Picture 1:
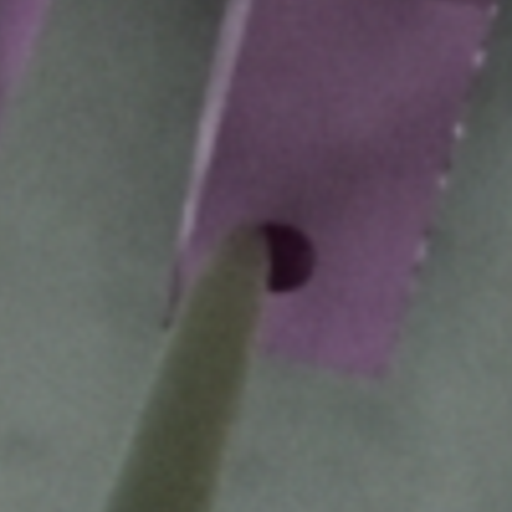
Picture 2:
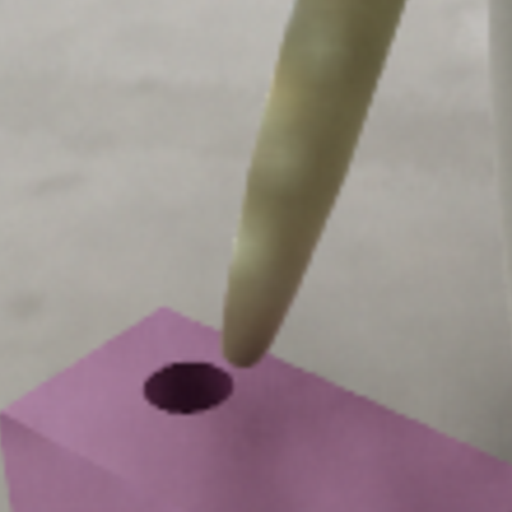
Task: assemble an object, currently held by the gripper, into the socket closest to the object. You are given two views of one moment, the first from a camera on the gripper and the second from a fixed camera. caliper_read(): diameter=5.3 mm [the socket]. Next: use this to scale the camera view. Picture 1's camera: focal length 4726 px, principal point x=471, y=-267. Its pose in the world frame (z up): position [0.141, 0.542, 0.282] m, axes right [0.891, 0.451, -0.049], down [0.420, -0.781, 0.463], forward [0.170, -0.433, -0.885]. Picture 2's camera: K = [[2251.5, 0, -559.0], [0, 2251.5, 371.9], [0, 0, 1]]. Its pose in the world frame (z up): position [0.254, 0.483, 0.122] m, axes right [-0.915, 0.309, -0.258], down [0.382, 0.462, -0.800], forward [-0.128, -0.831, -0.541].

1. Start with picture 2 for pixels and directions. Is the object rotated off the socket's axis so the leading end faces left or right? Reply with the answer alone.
Left
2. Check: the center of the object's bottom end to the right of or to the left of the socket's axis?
Right
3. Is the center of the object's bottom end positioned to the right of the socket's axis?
Yes
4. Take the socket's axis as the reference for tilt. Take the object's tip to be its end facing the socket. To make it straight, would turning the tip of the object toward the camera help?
Yes
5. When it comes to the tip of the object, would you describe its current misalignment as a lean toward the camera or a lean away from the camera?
Away
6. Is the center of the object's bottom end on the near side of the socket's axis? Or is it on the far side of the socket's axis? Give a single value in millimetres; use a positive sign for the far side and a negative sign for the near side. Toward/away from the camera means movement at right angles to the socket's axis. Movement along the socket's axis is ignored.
-0.2
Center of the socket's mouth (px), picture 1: x=274, y=257
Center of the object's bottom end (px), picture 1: x=246, y=237
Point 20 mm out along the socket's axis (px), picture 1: x=245, y=446
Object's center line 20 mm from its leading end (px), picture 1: x=214, y=335
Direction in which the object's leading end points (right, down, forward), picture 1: [0.05, -0.18, 0.98]
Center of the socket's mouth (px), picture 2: x=188, y=387
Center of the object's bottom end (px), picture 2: x=239, y=360
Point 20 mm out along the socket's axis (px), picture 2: x=160, y=108
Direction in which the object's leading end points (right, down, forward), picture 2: [0.04, 0.69, 0.72]
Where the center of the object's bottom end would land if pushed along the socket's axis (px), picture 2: x=241, y=384
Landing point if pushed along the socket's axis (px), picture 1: x=249, y=220
